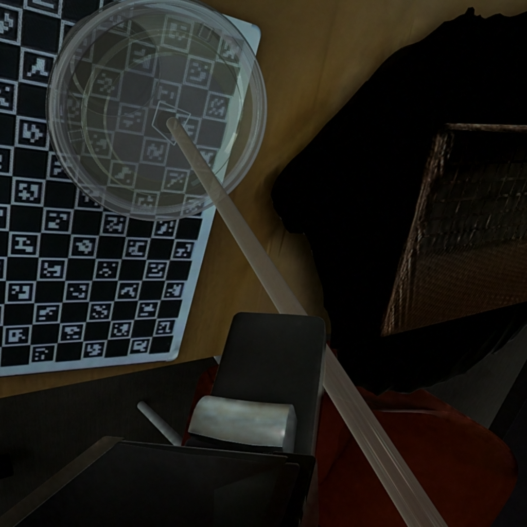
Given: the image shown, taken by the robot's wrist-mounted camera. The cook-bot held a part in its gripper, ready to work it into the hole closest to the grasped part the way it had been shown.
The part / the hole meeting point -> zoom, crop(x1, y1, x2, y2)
crop(110, 90, 210, 190)
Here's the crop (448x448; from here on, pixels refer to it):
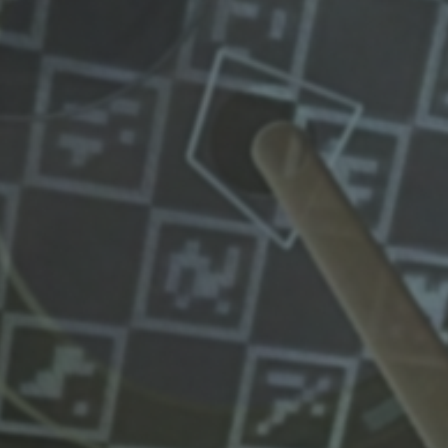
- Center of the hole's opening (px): (279, 149)
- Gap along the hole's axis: 0.7 mm

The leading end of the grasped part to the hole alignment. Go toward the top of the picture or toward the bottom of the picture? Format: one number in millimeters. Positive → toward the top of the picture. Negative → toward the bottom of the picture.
-0.1
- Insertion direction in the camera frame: [-0.44, -0.50, 0.75]
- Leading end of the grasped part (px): (281, 149)
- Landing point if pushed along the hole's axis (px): (279, 147)
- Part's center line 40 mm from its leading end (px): (389, 319)
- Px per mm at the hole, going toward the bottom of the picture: 9.9

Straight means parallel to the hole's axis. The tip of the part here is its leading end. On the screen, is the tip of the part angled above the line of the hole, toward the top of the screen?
Yes

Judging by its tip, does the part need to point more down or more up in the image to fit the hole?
down

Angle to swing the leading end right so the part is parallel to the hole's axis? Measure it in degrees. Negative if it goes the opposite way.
-4

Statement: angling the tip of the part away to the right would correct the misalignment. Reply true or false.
false
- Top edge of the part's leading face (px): (279, 120)
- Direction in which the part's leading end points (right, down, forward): [-0.37, -0.58, 0.72]
